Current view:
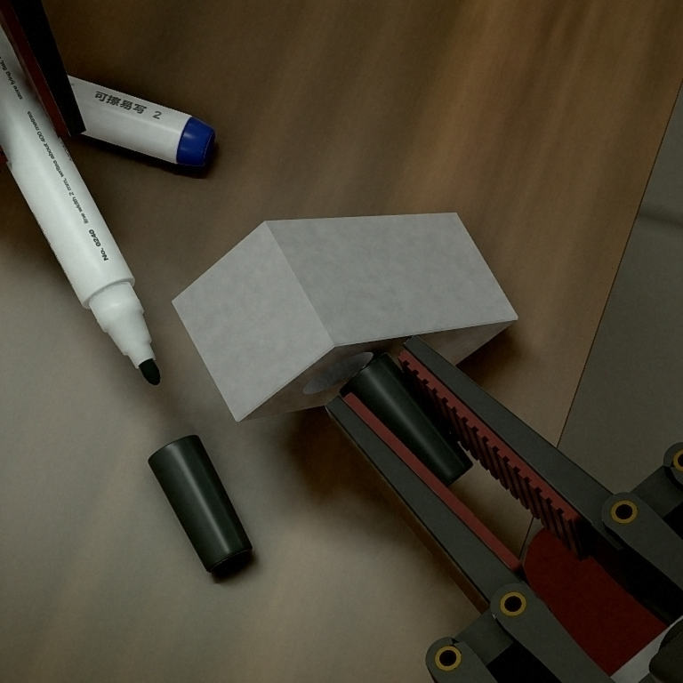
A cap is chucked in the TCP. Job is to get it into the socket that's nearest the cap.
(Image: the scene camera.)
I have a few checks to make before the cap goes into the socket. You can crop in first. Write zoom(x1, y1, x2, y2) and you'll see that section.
zoom(240, 320, 510, 590)
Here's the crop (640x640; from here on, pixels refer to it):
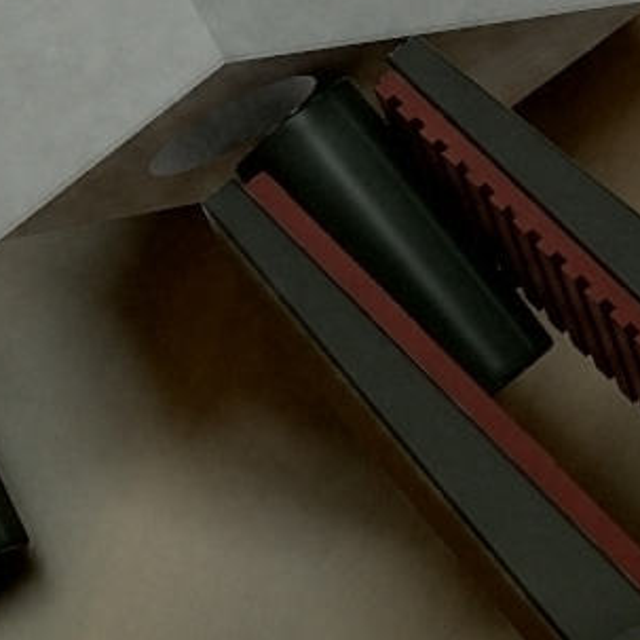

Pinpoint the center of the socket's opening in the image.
(232, 126)

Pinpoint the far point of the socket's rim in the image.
(243, 144)

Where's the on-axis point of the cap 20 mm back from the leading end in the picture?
(403, 262)

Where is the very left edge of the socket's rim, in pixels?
(150, 172)

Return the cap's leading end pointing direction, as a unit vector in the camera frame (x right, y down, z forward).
[-0.63, -0.77, 0.11]

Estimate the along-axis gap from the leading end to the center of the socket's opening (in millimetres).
2.4

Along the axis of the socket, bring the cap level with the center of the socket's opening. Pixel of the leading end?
(280, 104)

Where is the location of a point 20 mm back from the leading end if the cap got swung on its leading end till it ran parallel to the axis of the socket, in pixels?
(377, 276)

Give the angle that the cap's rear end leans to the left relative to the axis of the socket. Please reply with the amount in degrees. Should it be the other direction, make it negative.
-10

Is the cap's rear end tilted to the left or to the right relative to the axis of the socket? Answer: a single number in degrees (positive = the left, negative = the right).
-10

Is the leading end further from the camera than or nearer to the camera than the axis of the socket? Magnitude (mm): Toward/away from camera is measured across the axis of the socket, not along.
2.3 mm further

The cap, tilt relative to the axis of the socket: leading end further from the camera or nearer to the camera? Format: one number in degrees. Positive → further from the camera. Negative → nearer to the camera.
-8

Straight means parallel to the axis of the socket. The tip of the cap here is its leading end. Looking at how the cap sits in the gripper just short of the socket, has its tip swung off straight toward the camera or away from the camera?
Its tip has swung 8° toward the camera.
